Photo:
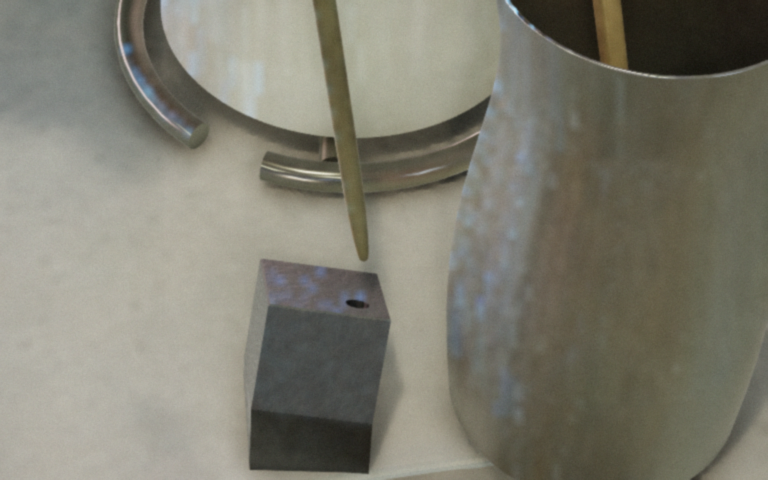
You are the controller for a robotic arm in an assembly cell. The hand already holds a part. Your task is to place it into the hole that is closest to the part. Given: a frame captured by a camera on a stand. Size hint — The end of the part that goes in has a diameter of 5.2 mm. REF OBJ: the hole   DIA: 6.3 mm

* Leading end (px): [364, 260]
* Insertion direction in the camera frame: [-0.17, 0.94, 0.29]
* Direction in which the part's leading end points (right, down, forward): [0.12, 0.82, 0.56]
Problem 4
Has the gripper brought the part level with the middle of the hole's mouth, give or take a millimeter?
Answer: No
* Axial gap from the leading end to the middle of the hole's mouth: 12.4 mm
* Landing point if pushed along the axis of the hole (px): [356, 304]
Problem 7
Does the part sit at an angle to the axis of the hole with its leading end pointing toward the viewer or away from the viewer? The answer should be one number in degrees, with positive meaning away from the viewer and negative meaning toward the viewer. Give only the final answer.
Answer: 19
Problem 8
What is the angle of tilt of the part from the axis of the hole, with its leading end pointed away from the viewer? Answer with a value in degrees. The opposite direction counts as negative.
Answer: 19
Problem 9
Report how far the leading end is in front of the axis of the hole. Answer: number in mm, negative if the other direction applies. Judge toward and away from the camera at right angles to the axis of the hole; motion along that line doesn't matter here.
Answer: 0.3
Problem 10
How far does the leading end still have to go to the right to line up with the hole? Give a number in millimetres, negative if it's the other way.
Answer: 0.3
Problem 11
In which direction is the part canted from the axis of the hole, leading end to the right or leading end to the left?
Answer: Right
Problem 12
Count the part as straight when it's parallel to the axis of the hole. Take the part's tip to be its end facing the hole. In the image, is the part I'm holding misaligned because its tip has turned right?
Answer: Yes
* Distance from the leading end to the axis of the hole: 0.4 mm
